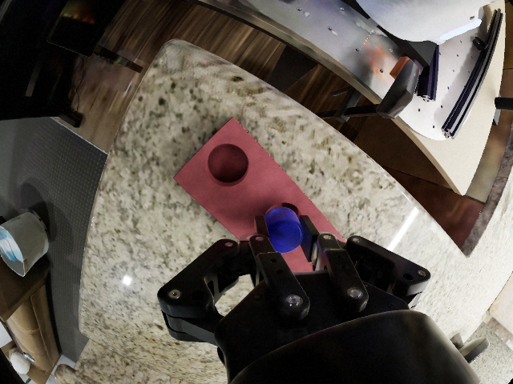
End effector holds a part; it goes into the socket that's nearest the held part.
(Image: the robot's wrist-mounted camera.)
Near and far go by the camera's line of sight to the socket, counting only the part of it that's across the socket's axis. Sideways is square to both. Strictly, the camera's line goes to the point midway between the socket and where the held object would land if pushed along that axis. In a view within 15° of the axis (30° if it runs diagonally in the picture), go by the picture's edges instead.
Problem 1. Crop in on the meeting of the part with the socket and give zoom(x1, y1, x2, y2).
zoom(220, 160, 320, 260)
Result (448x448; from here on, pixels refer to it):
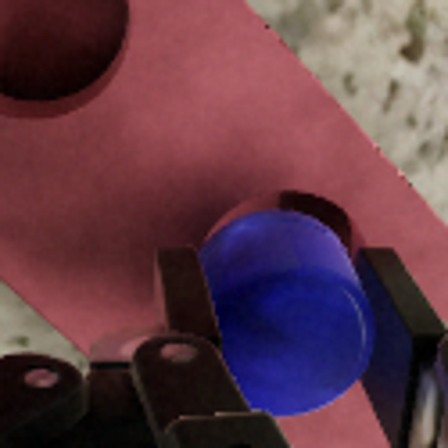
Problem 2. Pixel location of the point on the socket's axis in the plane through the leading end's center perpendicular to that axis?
(290, 292)
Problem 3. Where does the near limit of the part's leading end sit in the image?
(238, 216)
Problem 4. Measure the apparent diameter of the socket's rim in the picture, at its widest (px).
178 px
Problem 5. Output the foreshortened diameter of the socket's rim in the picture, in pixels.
159 px
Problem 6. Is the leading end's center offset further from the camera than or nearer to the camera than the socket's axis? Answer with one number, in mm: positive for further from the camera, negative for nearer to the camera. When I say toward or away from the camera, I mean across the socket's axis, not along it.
-3
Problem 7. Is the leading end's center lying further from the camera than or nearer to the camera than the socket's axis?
Nearer
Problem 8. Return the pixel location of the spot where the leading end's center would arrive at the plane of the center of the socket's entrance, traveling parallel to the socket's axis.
(262, 267)
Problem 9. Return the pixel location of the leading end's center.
(269, 284)
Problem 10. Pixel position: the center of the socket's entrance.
(283, 275)
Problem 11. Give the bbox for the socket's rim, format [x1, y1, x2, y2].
[194, 191, 369, 354]
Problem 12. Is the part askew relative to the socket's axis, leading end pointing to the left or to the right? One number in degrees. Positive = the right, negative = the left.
2
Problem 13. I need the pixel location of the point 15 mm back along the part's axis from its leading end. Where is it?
(282, 326)
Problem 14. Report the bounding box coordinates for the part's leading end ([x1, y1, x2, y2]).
[186, 209, 350, 353]
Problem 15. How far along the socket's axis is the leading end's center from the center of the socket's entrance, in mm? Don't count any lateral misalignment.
8 mm
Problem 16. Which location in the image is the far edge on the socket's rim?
(313, 346)
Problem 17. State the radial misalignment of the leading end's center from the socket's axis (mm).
5 mm
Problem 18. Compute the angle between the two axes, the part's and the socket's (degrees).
5°
